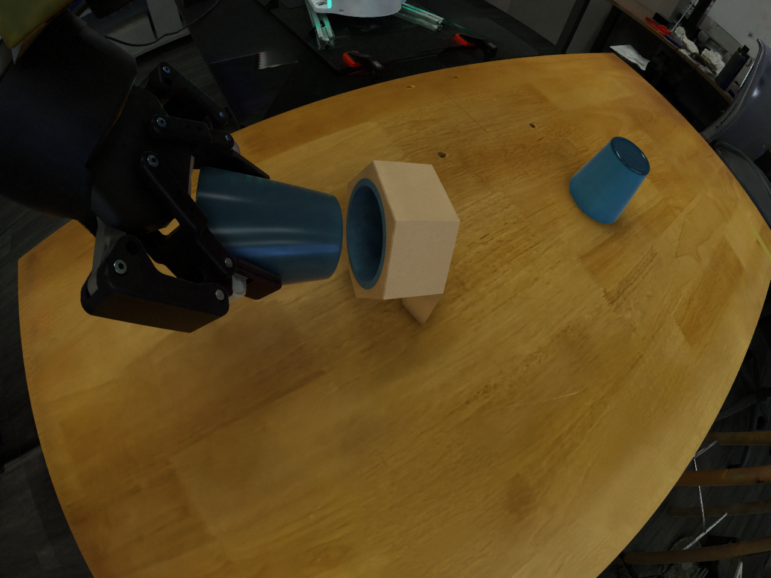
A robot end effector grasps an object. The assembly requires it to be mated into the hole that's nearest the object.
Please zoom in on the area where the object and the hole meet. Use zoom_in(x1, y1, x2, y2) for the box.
zoom_in(160, 120, 420, 380)
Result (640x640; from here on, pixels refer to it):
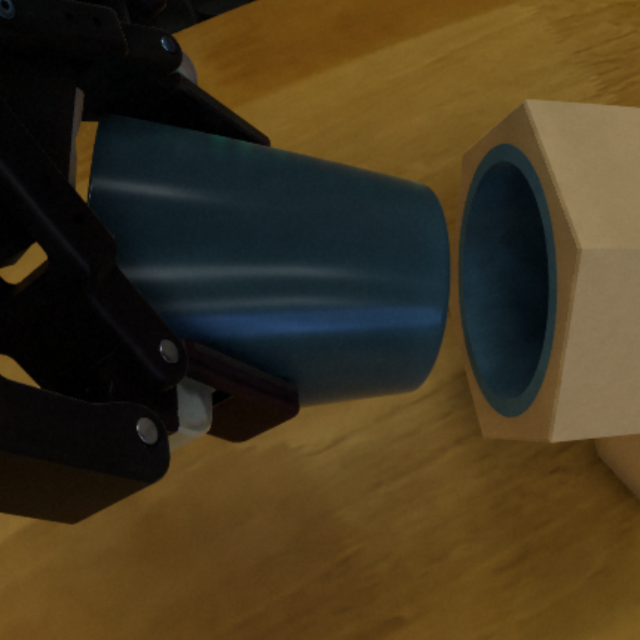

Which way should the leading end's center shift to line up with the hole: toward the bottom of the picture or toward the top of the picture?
up

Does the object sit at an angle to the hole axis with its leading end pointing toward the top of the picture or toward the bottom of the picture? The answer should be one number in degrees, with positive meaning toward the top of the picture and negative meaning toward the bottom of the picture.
-5

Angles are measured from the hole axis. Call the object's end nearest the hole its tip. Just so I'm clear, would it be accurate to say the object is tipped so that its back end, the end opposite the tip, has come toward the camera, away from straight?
Yes

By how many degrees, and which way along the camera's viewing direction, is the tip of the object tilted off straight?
3° away from the camera

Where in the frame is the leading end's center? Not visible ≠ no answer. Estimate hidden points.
(416, 288)

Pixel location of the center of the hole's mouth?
(500, 280)

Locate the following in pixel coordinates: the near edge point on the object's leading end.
(453, 287)

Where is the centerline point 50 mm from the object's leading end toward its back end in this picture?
(225, 279)

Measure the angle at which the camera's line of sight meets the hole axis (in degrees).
69°

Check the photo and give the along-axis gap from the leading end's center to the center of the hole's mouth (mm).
23 mm

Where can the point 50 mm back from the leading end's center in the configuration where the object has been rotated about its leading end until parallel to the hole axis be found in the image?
(224, 297)

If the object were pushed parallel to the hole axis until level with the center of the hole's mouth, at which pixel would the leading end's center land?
(499, 285)
